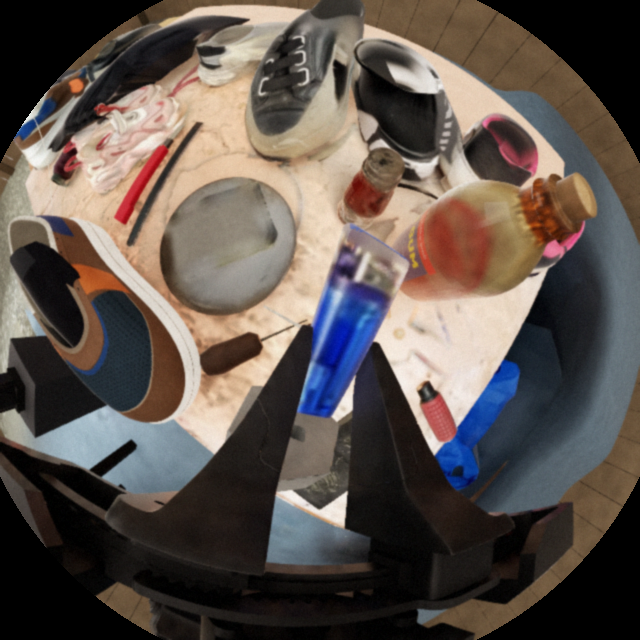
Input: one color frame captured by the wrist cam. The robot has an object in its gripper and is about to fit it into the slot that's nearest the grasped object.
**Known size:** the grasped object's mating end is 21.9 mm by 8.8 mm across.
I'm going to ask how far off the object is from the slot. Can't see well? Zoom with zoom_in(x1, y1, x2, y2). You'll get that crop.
zoom_in(180, 240, 490, 550)
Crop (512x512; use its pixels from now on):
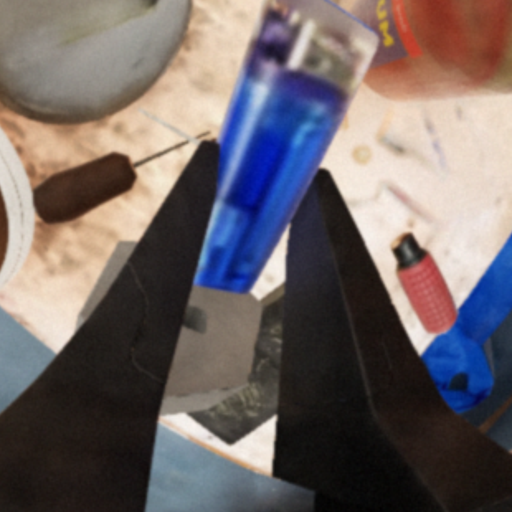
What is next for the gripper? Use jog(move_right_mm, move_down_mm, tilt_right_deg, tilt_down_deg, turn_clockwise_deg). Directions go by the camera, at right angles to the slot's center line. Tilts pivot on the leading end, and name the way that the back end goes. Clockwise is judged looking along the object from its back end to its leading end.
jog(-0.1, -5.4, 6, 6, 11)
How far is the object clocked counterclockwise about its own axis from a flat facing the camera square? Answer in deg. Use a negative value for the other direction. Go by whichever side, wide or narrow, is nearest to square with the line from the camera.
+16
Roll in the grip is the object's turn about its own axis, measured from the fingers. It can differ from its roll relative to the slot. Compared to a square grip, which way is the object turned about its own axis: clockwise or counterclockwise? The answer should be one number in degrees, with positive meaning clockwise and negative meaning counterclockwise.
+1
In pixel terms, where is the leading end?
(212, 279)
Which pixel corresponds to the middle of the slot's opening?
(179, 312)
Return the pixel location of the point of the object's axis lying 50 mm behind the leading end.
(274, 136)
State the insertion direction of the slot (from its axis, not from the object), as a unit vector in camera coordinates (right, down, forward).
[-0.38, 0.74, 0.56]
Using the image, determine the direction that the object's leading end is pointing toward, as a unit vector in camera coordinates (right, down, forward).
[-0.29, 0.82, 0.49]
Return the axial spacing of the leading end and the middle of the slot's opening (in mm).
33.8 mm
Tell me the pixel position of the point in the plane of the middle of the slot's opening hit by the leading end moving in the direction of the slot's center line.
(178, 325)
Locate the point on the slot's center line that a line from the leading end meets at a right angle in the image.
(212, 264)
